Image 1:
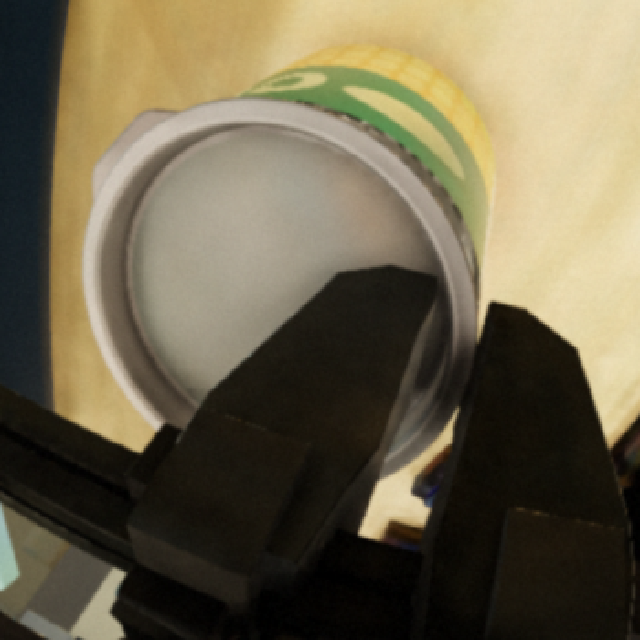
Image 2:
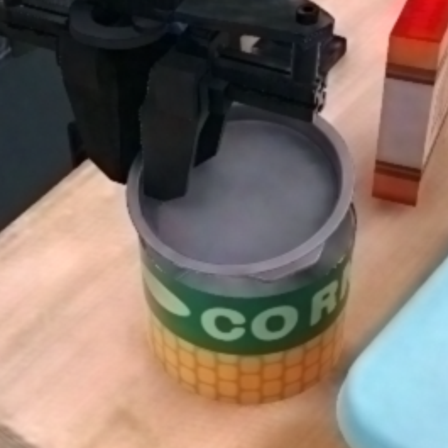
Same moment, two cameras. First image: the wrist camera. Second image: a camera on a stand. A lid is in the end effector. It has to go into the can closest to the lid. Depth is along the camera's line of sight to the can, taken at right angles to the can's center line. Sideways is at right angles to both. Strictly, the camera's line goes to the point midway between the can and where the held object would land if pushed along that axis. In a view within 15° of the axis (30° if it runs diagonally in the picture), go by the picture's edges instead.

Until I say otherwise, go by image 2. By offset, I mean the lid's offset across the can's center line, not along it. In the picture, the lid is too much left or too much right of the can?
Too much left
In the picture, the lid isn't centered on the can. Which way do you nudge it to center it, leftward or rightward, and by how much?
Rightward, 1.7 mm
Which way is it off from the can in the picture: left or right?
Left
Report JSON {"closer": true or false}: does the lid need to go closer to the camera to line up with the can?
{"closer": false}
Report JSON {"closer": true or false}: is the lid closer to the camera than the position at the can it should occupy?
{"closer": true}
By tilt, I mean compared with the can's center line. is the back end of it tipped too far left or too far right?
left
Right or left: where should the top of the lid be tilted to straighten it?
right
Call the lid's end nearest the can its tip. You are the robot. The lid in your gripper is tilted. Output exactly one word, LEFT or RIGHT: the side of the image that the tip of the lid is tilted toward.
RIGHT
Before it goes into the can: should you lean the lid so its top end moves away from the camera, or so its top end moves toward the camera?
away
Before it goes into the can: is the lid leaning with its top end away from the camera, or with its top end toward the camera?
toward
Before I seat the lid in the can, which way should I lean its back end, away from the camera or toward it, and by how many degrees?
Away from the camera, by 10 degrees.
